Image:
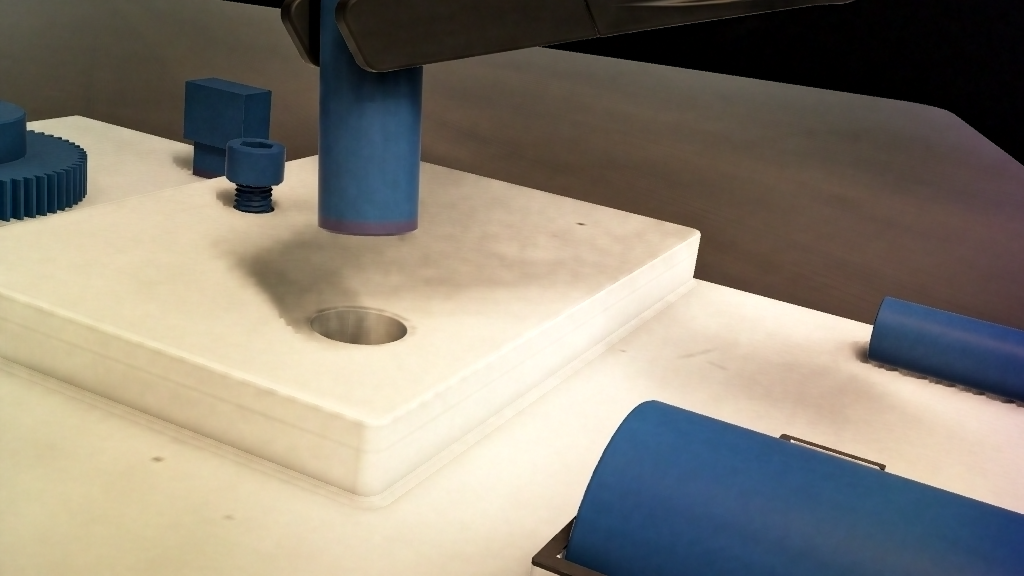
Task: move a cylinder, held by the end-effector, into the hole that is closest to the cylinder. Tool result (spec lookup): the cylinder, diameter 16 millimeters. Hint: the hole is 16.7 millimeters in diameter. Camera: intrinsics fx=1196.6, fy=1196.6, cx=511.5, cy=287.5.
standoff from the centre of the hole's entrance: 21.4 mm
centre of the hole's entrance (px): (359, 325)
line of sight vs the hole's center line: 69 deg
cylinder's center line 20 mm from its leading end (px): (370, 103)
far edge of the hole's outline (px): (360, 309)
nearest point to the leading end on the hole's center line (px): (369, 208)
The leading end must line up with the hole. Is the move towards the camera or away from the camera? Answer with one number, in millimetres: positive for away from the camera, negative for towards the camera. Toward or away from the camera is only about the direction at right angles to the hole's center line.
12.2
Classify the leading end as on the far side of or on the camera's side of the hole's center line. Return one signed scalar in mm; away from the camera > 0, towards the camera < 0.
-12.2
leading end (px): (367, 229)
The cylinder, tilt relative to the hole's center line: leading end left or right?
right
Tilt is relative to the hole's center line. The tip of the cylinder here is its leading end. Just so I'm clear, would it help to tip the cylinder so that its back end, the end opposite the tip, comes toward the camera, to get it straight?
Yes
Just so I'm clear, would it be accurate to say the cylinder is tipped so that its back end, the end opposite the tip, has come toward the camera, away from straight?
No
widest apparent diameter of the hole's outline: 96 px
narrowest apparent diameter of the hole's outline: 35 px
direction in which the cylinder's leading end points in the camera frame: [-0.05, 0.98, 0.19]
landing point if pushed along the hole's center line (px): (356, 352)
